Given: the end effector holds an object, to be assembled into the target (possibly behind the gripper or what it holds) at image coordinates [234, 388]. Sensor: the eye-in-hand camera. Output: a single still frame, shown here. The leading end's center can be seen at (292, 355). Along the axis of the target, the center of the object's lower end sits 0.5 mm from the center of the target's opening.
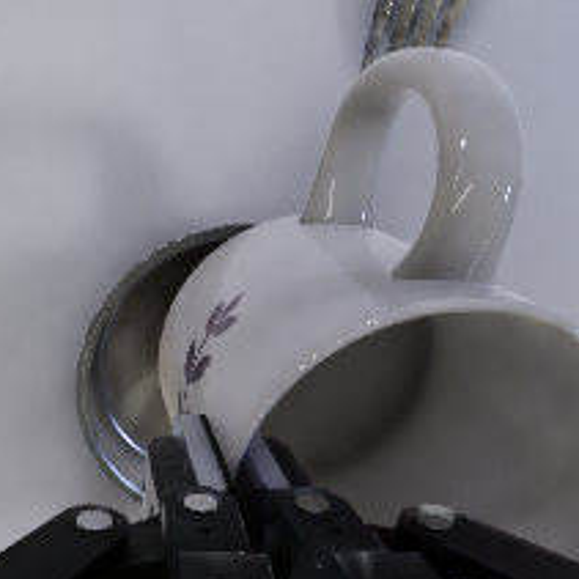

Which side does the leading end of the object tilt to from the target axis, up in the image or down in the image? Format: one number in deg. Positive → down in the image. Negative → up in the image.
1
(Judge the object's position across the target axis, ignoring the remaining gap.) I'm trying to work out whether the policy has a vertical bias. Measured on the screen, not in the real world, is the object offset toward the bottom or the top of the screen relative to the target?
Top
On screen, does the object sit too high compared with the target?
Yes
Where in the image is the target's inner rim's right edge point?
(383, 387)
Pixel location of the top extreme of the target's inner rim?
(249, 233)
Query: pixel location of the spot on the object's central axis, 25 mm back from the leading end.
(317, 383)
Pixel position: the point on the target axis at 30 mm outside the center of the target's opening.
(255, 426)
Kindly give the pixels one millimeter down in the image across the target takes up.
3.1
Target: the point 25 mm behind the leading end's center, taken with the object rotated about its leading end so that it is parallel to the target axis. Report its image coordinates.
(317, 383)
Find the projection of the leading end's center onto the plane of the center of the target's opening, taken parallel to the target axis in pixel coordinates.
(292, 354)
